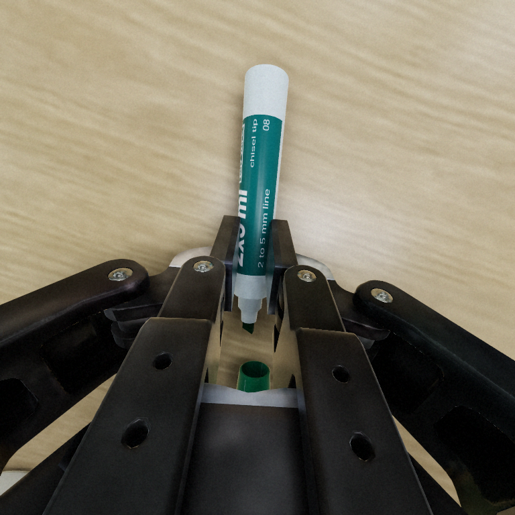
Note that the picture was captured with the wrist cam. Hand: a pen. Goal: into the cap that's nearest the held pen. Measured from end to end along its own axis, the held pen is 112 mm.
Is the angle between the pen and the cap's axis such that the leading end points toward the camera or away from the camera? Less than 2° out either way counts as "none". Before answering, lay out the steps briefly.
If it were straight, the pen would be seen about 64° from end-on
It's seen about 63° from end-on
Its tail end leans 64 - 63 = 1° toward the camera, so its leading end points away from the camera
Answer: none

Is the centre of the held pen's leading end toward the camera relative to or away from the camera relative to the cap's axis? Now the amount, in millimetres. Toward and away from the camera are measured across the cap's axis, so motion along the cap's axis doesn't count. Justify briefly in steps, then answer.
Leading end at [249, 332], cap at [254, 369]
Gap along the axis ≈ 20.7 mm
Pushed straight in, it lands at [247, 371]
Its miss has a component of 3.0 px toward the camera
Scale that way ≈ 1.23 px/mm
Offset = 3.0 / 1.23 = 2.4 mm
Answer: Toward, 2.4 mm

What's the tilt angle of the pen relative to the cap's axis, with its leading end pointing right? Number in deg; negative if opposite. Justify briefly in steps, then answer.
Leading end at [249, 332]
50 mm back along its center line: [257, 229]
If it were straight, that would be at [256, 229]
The difference has a component of 0.8 px right
At about 2.18 px/mm, that's 0.8 / 2.18 = 0.4 mm
Its tail end leans asin(0.4 / 50) = 0° that way
Answer: 0
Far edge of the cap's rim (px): [255, 361]
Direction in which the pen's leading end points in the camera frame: [-0.08, 0.99, 0.15]
